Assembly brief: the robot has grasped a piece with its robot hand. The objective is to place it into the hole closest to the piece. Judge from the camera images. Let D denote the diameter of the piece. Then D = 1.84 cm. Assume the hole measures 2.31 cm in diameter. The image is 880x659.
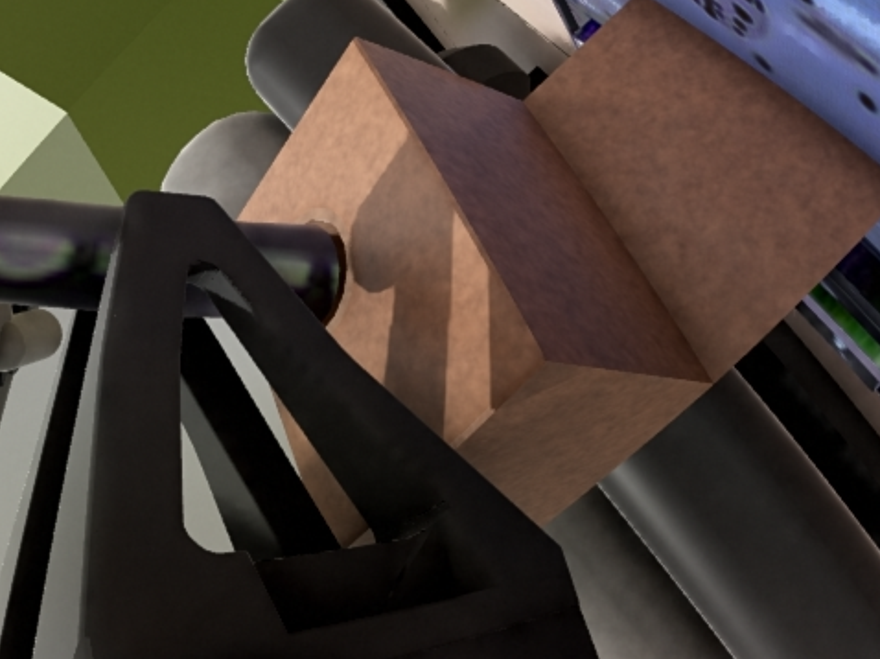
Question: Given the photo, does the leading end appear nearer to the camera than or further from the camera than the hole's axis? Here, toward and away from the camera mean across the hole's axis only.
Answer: nearer
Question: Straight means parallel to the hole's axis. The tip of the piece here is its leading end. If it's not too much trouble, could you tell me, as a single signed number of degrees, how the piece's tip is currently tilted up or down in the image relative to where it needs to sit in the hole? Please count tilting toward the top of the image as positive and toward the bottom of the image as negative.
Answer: +3°
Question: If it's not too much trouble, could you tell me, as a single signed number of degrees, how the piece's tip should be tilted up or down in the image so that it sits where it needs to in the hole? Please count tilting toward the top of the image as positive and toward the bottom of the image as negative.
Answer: -3°
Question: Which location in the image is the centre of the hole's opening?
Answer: x=309, y=278
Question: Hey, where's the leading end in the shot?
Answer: x=314, y=277
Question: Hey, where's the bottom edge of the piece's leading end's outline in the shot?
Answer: x=307, y=329
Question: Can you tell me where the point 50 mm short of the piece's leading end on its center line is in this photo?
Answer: x=38, y=252
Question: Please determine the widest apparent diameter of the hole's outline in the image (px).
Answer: 120 px
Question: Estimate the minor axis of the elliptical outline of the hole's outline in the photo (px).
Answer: 68 px
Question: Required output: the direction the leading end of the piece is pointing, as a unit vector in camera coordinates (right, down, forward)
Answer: [0.85, 0.05, 0.53]
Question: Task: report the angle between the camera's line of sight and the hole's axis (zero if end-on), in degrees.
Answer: 56°
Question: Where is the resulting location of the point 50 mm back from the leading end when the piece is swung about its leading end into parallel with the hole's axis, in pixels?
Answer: x=39, y=232
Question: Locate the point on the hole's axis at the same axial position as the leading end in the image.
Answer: x=274, y=272
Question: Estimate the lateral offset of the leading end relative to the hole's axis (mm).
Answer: 13.5 mm
